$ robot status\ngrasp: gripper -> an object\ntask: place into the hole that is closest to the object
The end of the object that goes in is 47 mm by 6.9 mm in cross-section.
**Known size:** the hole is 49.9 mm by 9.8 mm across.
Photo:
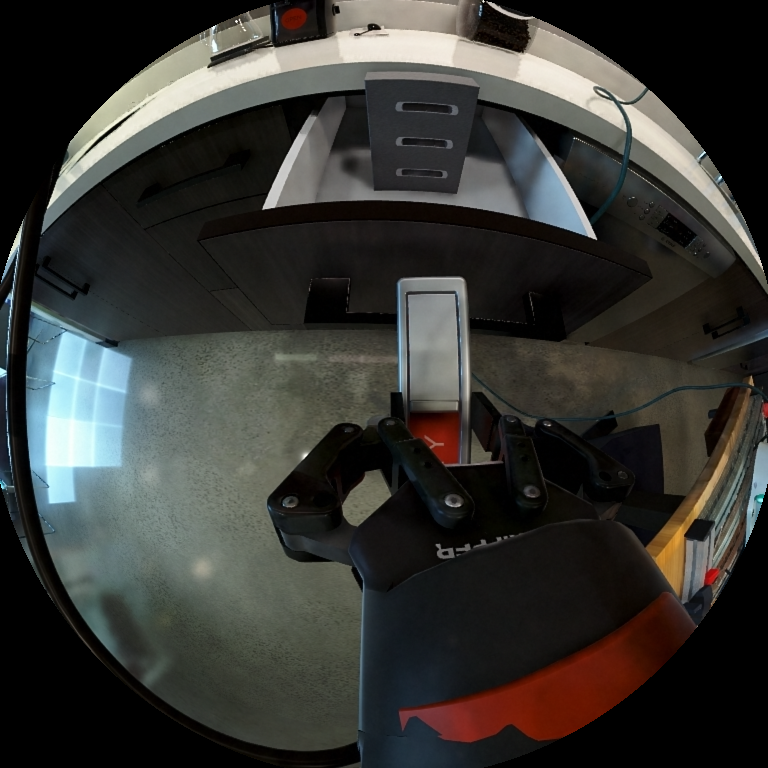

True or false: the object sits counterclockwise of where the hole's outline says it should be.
True.

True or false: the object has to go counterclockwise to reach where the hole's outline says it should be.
False.

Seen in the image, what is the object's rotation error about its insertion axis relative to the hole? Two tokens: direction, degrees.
anticlockwise 7

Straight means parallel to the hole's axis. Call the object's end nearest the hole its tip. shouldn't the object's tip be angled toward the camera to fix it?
no

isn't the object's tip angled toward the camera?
yes

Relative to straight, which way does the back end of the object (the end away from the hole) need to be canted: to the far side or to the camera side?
Camera side

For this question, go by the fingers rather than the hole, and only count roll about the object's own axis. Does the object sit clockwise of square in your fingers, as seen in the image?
No

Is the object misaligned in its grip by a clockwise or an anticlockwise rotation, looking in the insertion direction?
Anticlockwise

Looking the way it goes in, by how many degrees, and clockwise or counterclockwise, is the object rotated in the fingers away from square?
It's rotated 9° counterclockwise away from square.

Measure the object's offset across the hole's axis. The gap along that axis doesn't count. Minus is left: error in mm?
-7.4 mm

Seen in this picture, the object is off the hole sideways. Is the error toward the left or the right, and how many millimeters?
Toward the left, 7.4 mm
